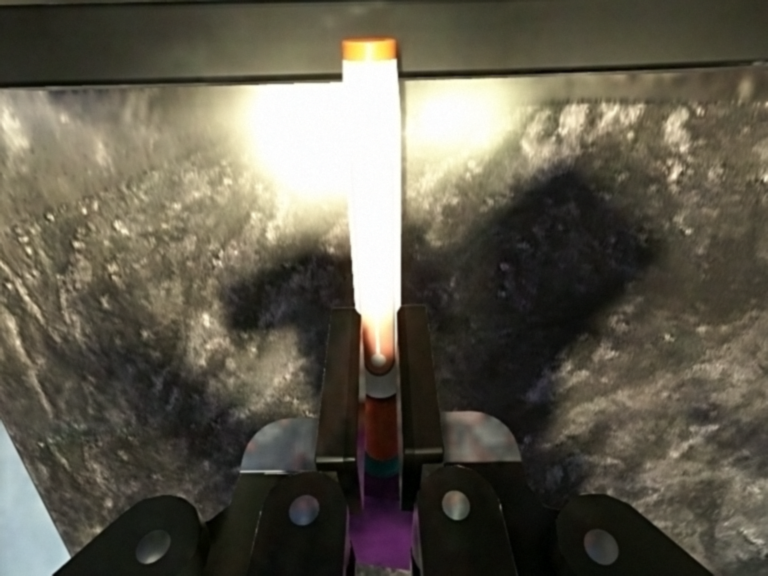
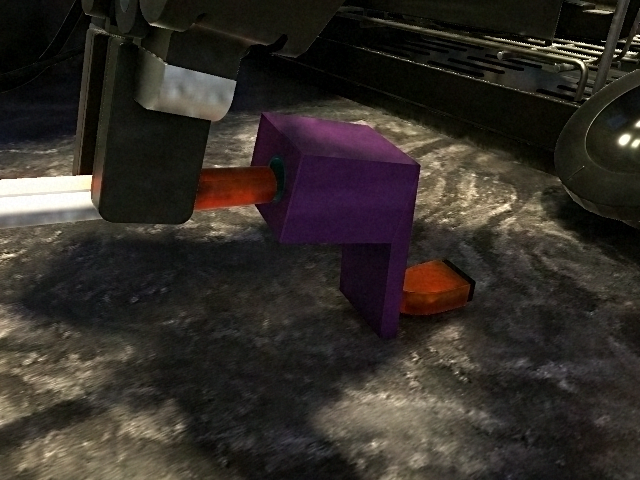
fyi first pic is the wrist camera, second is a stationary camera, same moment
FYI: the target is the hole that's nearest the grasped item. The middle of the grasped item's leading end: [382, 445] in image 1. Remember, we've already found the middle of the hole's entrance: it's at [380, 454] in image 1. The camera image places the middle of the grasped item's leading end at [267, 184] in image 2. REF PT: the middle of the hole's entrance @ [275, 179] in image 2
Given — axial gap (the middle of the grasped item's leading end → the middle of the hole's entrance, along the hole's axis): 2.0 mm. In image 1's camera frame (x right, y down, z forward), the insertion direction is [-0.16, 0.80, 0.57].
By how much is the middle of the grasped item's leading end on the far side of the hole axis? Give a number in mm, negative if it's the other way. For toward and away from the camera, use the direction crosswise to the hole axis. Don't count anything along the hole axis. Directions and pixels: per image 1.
1.8
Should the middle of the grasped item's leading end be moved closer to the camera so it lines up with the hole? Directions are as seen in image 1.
Yes
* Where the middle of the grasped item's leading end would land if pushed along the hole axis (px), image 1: [381, 449]
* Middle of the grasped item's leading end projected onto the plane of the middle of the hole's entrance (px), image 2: [273, 184]
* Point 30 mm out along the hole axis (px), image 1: [400, 381]
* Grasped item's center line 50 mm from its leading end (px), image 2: [73, 198]
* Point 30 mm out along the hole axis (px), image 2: [165, 171]
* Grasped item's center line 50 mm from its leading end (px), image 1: [377, 294]
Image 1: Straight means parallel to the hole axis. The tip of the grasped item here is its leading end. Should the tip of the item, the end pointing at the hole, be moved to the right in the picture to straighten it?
No
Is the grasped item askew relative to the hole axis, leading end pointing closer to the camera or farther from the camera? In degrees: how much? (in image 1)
Closer, 0.5°
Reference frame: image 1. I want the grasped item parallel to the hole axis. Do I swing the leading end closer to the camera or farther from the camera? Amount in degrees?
Farther, 0.5°
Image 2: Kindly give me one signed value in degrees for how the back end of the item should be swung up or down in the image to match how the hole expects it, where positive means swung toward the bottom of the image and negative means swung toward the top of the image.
-6.4°
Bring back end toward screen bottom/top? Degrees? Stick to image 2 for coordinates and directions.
Toward screen top, 6.4°
